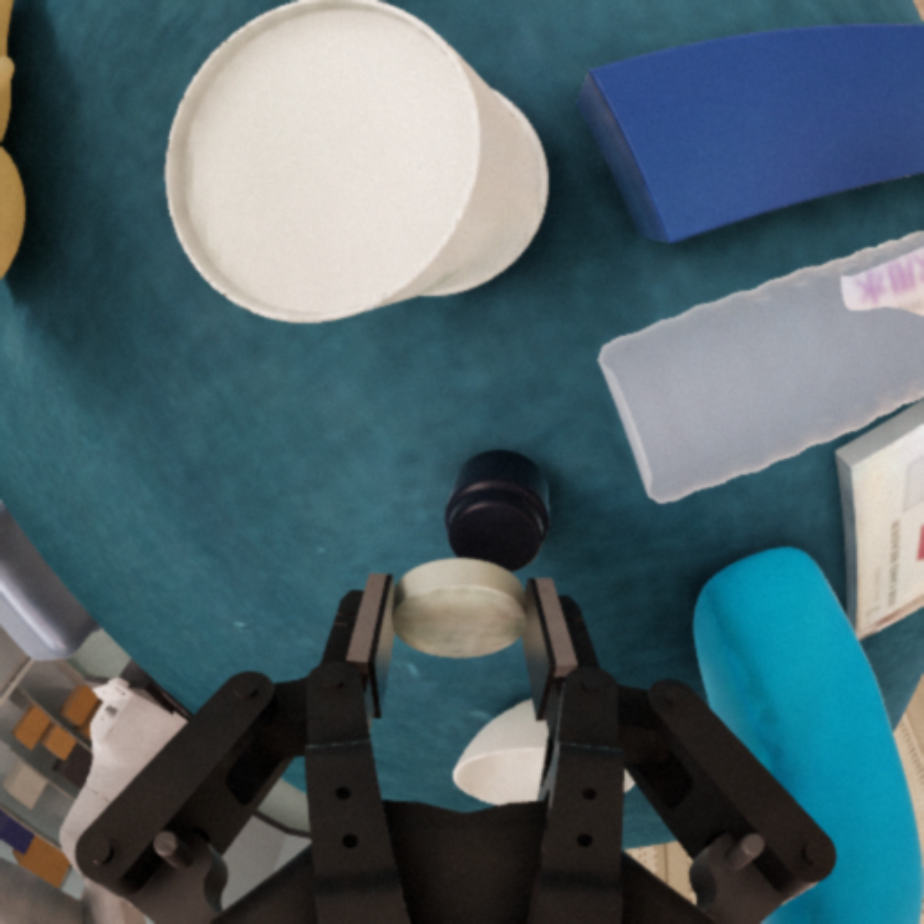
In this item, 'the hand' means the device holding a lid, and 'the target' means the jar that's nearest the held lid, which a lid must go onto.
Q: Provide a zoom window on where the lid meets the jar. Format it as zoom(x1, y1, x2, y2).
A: zoom(360, 480, 590, 710)
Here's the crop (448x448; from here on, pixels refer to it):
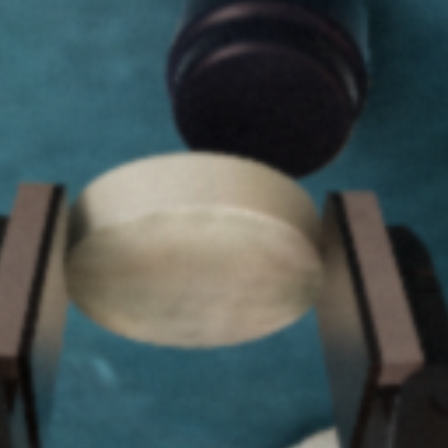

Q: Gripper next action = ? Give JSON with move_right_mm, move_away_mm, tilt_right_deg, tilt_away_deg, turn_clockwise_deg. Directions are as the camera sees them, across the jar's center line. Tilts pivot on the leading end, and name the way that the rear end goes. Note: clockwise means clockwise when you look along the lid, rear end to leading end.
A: {"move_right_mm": 8.2, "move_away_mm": 2.3, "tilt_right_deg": -9, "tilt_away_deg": -7, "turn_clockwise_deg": 0}
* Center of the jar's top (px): [261, 120]
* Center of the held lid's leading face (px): [193, 232]
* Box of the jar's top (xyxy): [171, 45, 352, 186]
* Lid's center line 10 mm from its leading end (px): [193, 286]
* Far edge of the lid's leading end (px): [182, 297]
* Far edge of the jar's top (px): [249, 186]
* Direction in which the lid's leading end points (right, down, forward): [-0.01, -0.61, 0.79]
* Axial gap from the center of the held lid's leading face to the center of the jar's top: 32.6 mm
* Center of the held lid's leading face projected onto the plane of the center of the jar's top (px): [219, 103]
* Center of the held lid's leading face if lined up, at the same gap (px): [243, 250]
